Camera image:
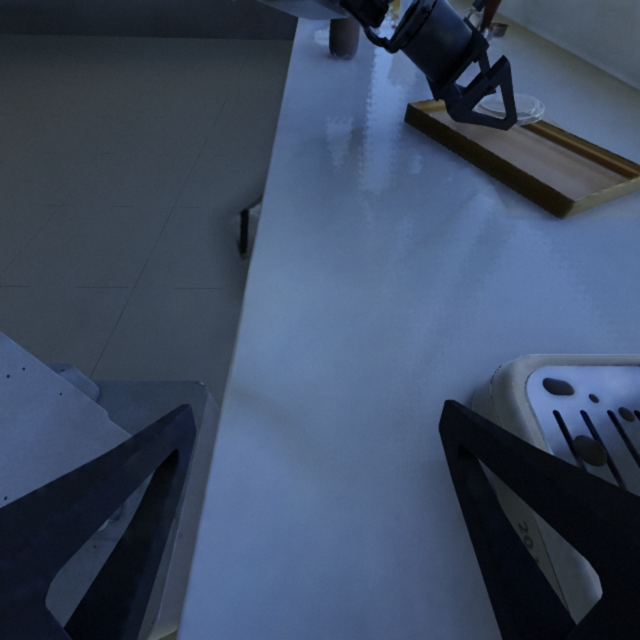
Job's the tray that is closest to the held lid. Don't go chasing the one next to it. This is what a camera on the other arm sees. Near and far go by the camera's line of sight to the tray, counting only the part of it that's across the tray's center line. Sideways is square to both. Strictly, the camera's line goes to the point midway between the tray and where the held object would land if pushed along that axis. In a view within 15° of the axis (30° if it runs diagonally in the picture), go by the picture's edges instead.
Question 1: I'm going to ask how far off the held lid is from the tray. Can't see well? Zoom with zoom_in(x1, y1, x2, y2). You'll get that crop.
zoom_in(270, 0, 640, 370)
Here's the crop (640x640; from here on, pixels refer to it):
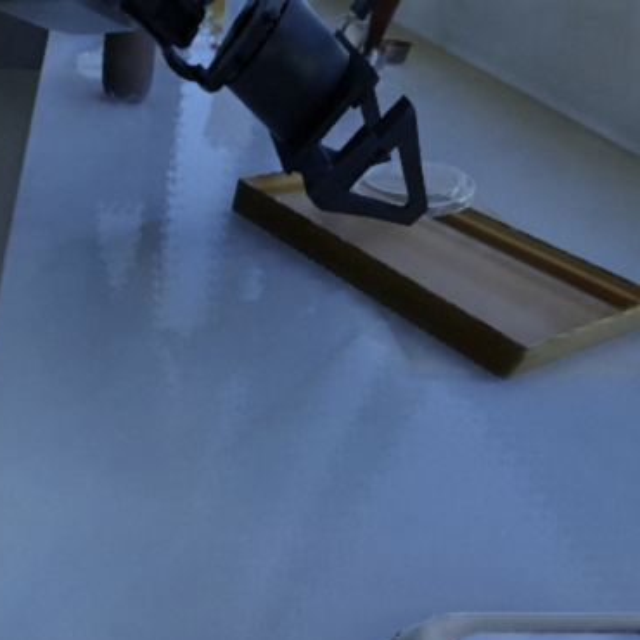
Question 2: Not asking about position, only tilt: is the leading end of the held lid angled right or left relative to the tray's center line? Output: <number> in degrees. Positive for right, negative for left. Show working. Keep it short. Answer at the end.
Leading end at (407, 193)
10 mm back along its center line: (412, 178)
If it were straight, that would be at (414, 178)
The difference has a component of 1.4 px left
At about 1.43 px/mm, that's 1.4 / 1.43 = 1.0 mm
Its upper end leans asin(1.0 / 10) = 6° that way, so its leading end points right
Answer: +6
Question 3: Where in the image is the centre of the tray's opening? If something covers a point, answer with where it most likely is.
(423, 232)
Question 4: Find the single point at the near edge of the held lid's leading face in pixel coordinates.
(396, 216)
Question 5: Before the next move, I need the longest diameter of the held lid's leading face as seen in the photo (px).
128 px
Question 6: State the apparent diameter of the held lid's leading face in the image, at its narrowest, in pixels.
45 px
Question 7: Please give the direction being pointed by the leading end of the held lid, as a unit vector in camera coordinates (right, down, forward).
[0.09, 0.62, 0.78]
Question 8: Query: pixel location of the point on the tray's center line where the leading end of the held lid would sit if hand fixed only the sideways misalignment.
(433, 212)
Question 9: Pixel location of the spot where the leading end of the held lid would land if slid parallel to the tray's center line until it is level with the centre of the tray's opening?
(399, 213)
